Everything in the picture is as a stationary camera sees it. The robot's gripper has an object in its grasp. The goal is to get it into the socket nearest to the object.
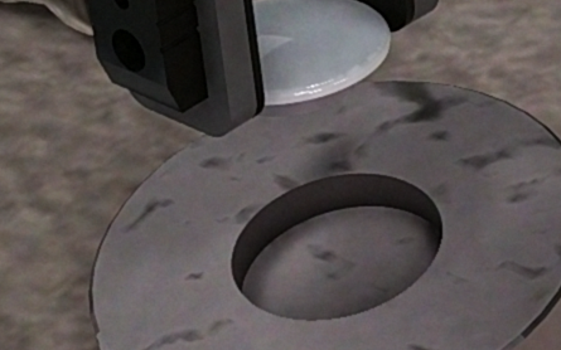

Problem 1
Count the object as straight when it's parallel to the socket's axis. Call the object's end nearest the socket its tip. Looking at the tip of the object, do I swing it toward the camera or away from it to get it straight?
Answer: Away
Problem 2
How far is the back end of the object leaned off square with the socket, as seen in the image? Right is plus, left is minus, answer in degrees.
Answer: 7°
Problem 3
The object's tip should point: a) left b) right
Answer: b
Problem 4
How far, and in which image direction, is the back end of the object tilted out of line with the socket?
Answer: 7° to the right
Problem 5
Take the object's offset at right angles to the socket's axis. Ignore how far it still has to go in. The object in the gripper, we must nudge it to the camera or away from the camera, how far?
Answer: To the camera, 15.5 mm.
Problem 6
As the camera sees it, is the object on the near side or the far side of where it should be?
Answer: the far side
